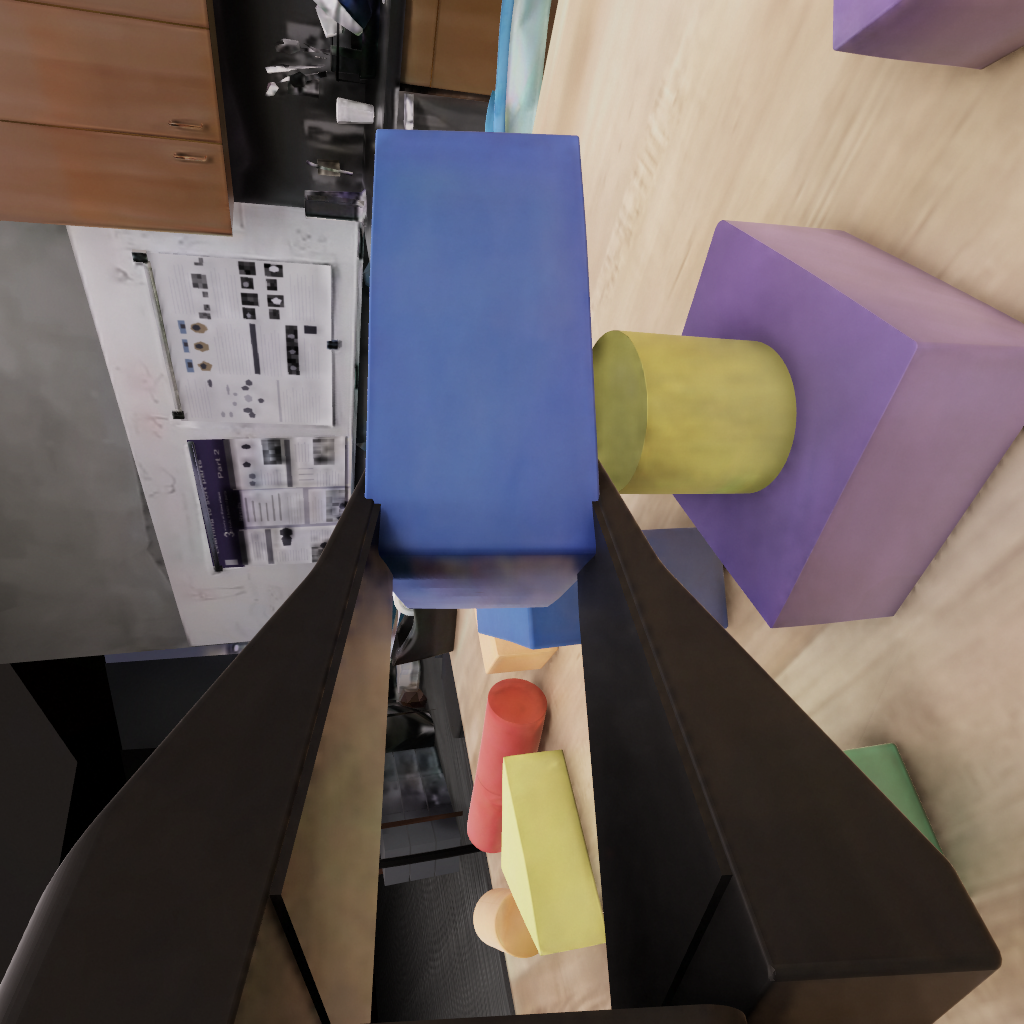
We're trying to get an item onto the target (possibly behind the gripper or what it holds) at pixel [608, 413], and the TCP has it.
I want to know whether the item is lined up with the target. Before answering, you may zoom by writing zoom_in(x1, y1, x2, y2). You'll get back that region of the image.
zoom_in(220, 50, 830, 660)
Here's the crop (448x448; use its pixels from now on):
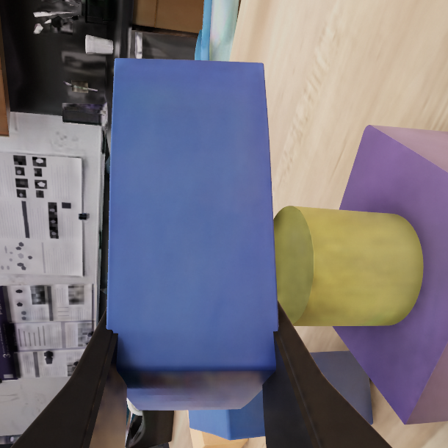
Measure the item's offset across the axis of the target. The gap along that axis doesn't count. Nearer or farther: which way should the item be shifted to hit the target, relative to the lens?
Farther
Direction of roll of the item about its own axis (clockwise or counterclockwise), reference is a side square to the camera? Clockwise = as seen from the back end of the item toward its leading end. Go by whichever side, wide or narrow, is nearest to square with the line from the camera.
counterclockwise
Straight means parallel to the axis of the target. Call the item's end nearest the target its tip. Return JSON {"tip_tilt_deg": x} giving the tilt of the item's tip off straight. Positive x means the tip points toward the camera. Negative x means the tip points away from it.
{"tip_tilt_deg": 13}
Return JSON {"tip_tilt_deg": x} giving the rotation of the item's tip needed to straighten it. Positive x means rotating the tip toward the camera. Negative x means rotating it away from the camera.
{"tip_tilt_deg": -13}
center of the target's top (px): (285, 266)
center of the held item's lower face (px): (251, 266)
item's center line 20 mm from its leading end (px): (183, 266)
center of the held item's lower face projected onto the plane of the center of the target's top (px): (297, 266)
